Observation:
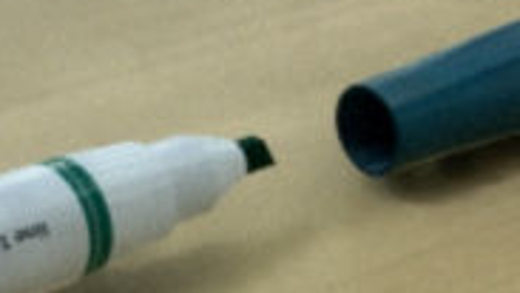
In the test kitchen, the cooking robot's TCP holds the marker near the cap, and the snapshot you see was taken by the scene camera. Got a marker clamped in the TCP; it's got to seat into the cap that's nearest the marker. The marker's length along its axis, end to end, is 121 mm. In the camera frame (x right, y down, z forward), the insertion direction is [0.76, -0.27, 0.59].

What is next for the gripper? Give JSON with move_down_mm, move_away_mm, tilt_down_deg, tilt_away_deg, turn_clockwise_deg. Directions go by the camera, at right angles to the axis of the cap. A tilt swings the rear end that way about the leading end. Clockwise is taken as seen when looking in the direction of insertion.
{"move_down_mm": 1.7, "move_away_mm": 1.0, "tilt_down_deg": 0, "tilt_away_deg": 0, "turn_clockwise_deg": 0}
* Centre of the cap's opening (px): (367, 130)
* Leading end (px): (270, 153)
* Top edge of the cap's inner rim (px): (352, 89)
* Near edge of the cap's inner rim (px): (393, 121)
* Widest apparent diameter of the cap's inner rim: 87 px
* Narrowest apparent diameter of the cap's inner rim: 54 px
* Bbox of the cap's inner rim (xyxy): [338, 88, 396, 172]
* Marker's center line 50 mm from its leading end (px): (6, 246)
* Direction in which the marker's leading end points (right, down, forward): [0.76, -0.27, 0.60]
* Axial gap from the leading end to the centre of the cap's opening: 19.3 mm
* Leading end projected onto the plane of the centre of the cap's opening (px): (367, 118)
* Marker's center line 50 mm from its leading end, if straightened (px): (5, 248)
